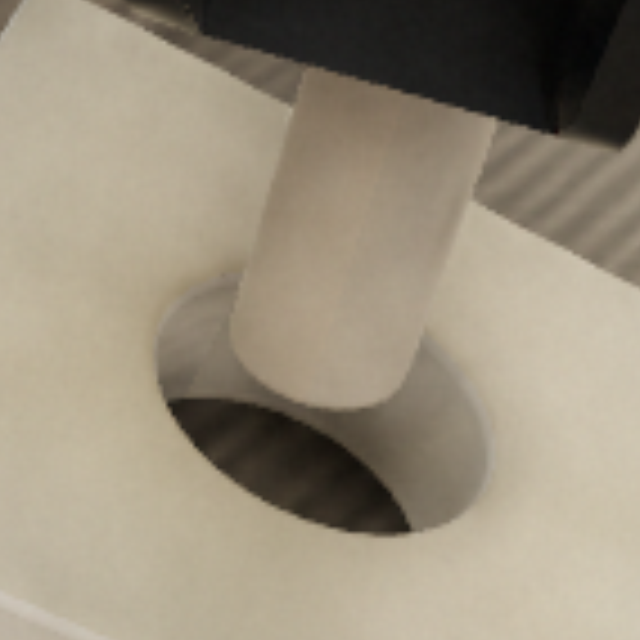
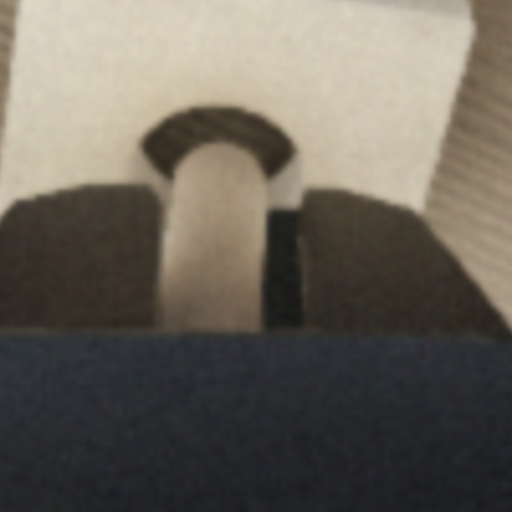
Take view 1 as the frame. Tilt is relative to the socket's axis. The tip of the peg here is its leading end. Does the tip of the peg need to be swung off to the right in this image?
No.
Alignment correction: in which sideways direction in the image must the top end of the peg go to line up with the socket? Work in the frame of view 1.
Right
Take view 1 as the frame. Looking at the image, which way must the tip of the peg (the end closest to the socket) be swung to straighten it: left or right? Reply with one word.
left
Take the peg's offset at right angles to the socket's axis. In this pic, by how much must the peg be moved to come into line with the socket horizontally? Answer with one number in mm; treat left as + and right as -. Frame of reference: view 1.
-1.6 mm
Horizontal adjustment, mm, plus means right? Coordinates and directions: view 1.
1.6 mm
